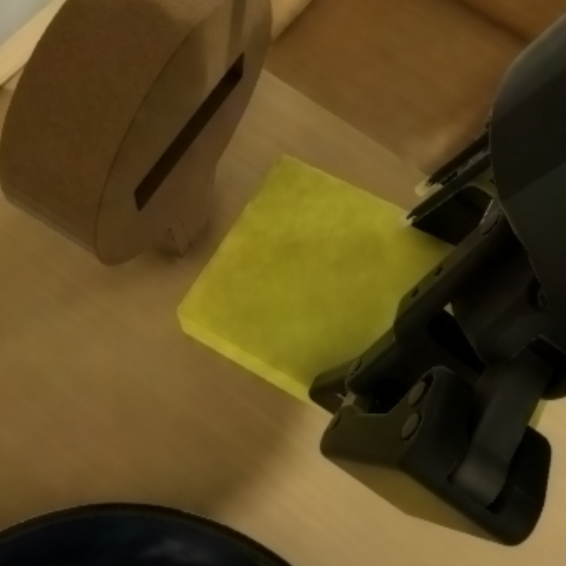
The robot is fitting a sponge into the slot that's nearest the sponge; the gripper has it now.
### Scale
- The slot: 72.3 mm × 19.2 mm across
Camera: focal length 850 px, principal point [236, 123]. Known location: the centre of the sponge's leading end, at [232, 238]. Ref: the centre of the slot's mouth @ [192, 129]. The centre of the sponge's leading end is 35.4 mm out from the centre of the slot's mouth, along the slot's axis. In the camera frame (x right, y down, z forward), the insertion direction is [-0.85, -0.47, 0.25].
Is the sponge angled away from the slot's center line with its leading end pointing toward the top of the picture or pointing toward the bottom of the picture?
down

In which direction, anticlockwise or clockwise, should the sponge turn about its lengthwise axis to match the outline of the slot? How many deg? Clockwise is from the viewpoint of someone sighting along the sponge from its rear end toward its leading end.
0.5° anticlockwise

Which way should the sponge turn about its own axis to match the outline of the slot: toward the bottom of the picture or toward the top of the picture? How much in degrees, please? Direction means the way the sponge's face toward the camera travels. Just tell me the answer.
0.5° down

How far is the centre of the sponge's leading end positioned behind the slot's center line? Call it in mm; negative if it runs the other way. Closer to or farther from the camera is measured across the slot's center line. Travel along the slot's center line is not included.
-8

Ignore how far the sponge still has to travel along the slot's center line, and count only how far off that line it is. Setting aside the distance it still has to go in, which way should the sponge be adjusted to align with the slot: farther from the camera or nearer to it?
Farther

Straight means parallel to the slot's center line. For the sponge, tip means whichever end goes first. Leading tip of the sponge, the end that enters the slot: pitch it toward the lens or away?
Toward the lens

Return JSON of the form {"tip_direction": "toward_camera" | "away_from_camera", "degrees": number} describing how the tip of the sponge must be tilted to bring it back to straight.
{"tip_direction": "toward_camera", "degrees": 6.5}

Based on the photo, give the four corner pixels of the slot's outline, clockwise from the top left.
[244, 49], [242, 76], [137, 214], [133, 191]

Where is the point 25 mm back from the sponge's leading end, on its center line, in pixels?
[294, 270]

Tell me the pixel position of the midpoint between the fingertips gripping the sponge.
[380, 323]

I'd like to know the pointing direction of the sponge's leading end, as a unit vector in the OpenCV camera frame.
[-0.85, -0.39, 0.35]

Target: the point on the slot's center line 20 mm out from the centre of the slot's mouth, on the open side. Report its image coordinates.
[237, 155]

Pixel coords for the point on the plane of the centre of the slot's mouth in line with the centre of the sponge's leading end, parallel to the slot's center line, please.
[150, 188]

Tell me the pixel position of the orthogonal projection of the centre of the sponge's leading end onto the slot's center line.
[273, 175]
